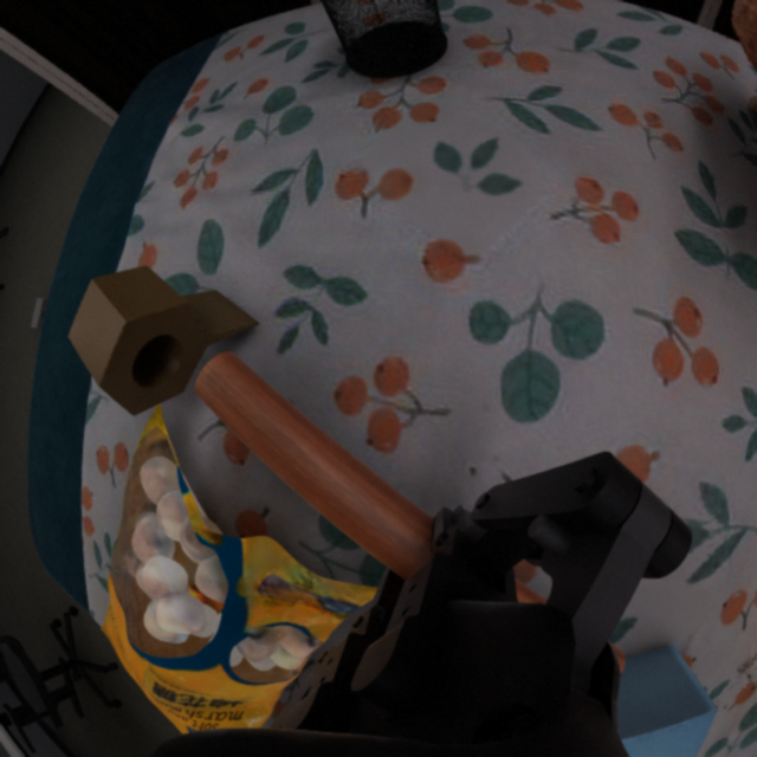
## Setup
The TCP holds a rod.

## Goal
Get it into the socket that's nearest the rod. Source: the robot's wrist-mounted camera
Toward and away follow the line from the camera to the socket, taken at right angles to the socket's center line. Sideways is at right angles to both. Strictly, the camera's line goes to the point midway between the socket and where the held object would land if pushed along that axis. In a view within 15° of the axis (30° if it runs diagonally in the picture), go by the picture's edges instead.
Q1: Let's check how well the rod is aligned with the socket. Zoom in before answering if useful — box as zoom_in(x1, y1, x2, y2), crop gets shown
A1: zoom_in(100, 230, 420, 550)
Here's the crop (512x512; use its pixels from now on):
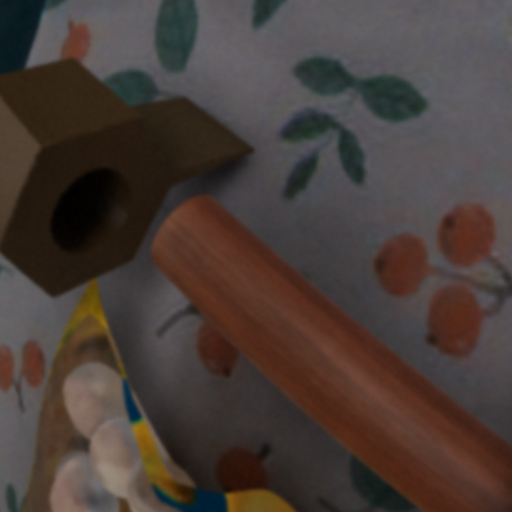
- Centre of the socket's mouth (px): x=92, y=211
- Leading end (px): x=185, y=230
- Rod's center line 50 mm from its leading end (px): x=310, y=346
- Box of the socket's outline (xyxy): [50, 168, 131, 252]
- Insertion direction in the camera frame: [-0.79, -0.55, 0.27]
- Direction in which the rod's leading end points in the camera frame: [-0.78, -0.61, 0.15]
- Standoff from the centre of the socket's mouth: 34.6 mm
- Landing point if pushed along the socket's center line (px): x=122, y=170
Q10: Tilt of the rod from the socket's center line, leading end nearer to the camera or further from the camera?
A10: Nearer
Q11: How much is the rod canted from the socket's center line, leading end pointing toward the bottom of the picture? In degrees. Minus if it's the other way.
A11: -0.7
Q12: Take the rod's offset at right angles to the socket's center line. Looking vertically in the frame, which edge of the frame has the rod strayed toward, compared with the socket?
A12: The top edge
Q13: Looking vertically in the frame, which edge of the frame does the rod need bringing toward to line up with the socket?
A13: The bottom edge
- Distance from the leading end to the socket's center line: 16.4 mm
